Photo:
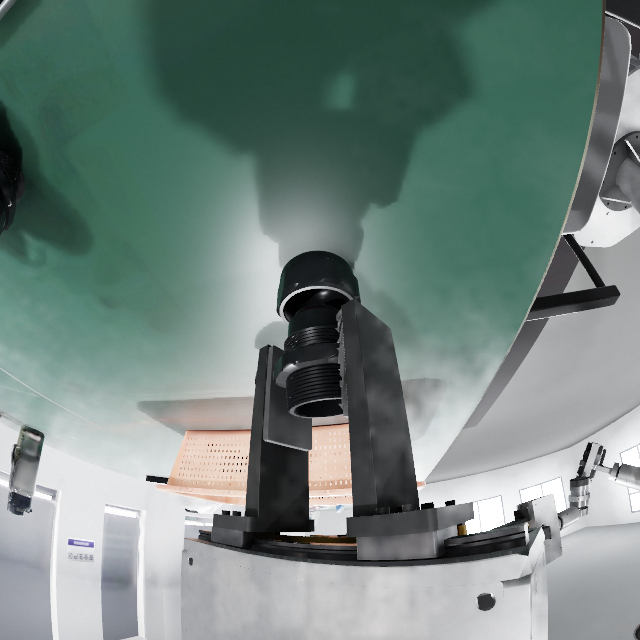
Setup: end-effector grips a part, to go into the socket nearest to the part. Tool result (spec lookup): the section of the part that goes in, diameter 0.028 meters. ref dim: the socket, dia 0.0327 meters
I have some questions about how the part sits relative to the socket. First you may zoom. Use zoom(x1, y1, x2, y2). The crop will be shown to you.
zoom(260, 280, 450, 470)
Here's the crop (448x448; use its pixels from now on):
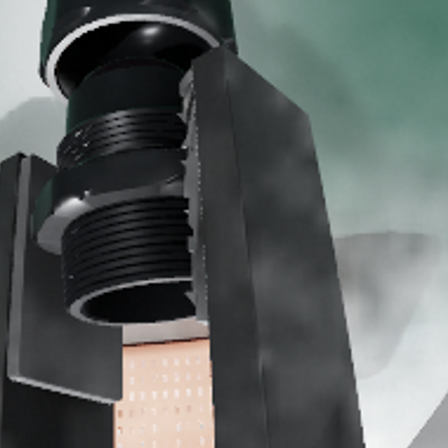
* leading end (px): (133, 84)
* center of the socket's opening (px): (137, 75)
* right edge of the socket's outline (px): (218, 72)
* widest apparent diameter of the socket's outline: 162 px
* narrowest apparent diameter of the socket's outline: 98 px
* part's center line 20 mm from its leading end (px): (143, 173)
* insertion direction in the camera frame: [-0.03, -0.81, 0.58]
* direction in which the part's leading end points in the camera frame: [-0.10, -0.85, 0.51]
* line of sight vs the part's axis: 58°
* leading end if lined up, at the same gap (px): (138, 84)
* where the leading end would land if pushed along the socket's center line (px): (133, 74)
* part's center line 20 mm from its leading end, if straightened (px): (136, 170)
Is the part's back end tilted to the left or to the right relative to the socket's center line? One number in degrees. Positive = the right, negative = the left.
4
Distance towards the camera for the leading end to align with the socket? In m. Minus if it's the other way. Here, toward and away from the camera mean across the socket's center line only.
-0.0002
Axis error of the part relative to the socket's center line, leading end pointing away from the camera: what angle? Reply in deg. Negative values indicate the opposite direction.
-5
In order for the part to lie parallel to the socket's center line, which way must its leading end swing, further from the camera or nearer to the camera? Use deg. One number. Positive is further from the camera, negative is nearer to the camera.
5
